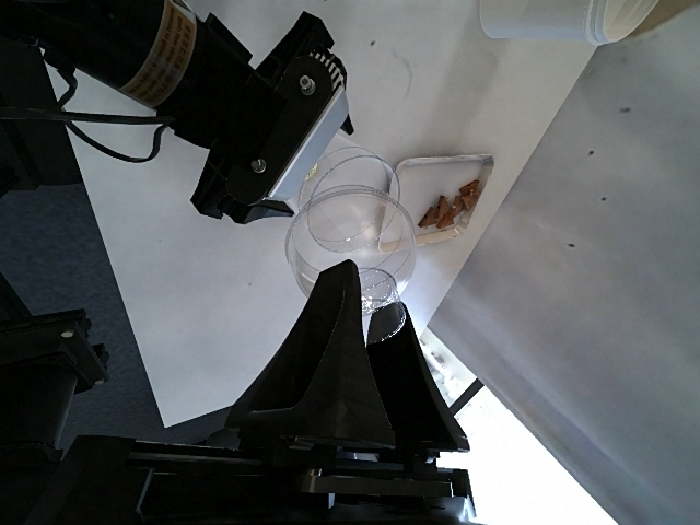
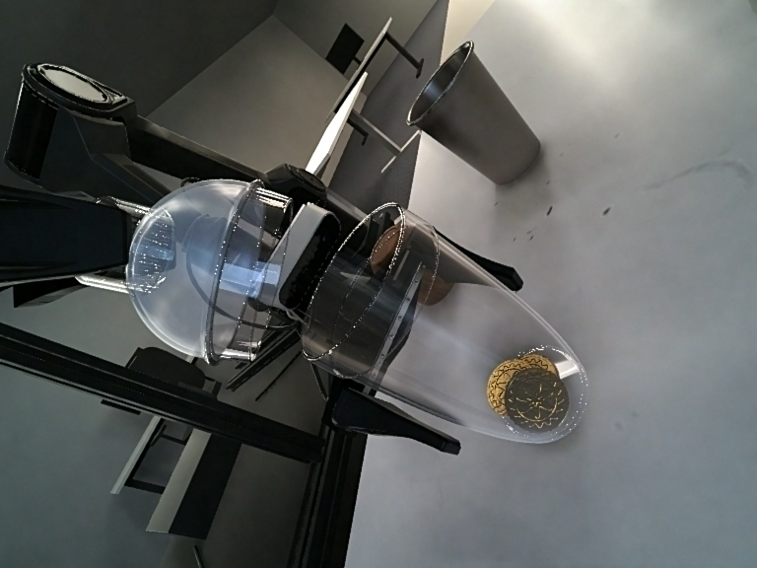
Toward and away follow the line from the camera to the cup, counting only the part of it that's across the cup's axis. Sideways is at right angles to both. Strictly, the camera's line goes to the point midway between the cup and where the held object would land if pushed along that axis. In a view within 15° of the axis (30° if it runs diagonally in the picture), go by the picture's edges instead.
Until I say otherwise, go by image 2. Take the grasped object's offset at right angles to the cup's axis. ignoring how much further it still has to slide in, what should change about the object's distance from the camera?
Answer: make it closer
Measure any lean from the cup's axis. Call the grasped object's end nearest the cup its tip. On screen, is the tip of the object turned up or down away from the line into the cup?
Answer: up
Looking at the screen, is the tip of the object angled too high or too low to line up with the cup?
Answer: Too high
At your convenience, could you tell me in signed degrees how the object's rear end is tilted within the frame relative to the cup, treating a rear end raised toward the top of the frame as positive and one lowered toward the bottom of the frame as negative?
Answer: -16°
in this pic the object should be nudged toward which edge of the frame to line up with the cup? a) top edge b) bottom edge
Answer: a
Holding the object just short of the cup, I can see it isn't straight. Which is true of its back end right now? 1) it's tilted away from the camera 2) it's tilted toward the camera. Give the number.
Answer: 1
